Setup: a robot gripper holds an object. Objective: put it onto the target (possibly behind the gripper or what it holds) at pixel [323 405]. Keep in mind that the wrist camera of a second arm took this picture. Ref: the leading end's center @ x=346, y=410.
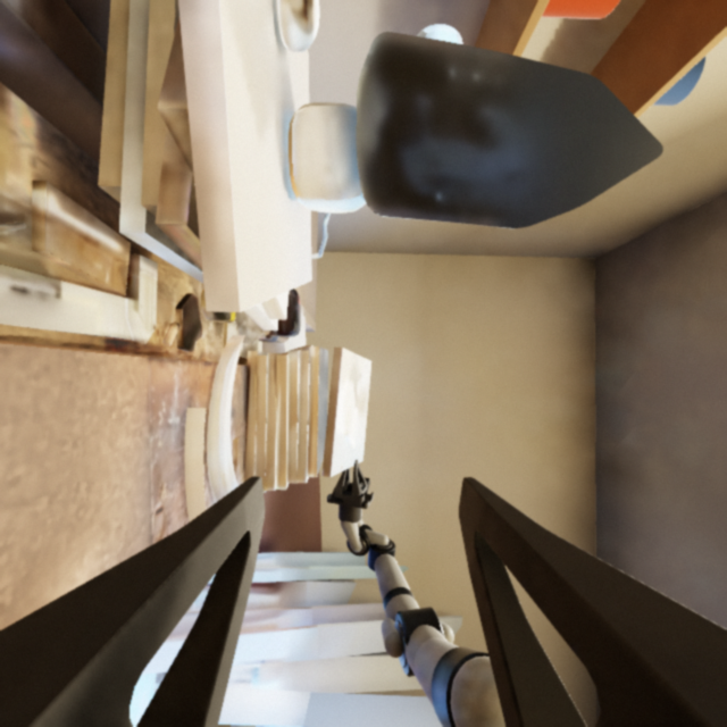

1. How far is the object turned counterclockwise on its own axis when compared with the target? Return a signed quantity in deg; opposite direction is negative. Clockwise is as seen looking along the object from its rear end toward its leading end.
-6.1
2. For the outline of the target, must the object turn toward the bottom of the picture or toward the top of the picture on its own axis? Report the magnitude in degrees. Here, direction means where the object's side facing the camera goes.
Down, 6.1°
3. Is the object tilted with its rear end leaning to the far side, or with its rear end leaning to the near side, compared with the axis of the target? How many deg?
Near side, 16.4°
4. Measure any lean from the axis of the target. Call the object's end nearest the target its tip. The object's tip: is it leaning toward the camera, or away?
away
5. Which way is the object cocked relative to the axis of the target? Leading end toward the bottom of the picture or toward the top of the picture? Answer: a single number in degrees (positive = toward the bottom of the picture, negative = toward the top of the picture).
-4.2
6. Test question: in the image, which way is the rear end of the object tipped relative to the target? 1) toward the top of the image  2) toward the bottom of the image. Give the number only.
2
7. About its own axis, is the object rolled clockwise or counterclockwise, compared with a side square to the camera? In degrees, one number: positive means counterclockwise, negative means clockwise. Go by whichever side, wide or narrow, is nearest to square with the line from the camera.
+2.0
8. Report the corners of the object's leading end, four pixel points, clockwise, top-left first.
x=334, y=347, x=364, y=361, x=356, y=460, x=321, y=476
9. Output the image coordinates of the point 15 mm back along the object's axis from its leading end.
x=352, y=410
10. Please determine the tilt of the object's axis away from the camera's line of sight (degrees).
72.0°
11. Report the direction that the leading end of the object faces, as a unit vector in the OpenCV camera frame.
[-0.96, -0.06, 0.28]
